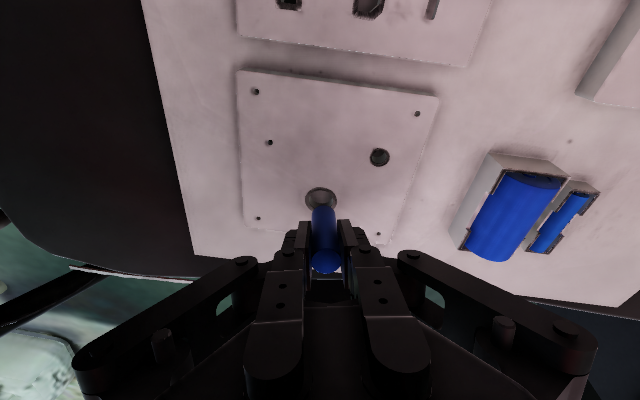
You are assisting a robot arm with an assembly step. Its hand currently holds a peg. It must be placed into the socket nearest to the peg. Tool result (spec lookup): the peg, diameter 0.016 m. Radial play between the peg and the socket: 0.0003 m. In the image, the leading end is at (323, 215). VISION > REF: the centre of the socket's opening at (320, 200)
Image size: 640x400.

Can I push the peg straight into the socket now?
No. Swing the peg's back end 4 degrees to the left and 10 degrees away from the viewer, pivoting on its leading end. Move the peg 2.6 mm to the left and 4.4 mm toward the viewer. Then slide it straight in.
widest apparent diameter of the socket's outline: 24 px
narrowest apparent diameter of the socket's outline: 20 px
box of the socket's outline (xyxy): [308, 190, 333, 210]
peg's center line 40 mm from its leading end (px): (325, 250)
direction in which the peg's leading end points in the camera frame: [-0.02, -0.42, 0.91]
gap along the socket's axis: 10.7 mm
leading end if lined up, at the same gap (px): (320, 209)
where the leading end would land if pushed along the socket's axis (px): (324, 206)
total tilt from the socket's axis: 11 degrees
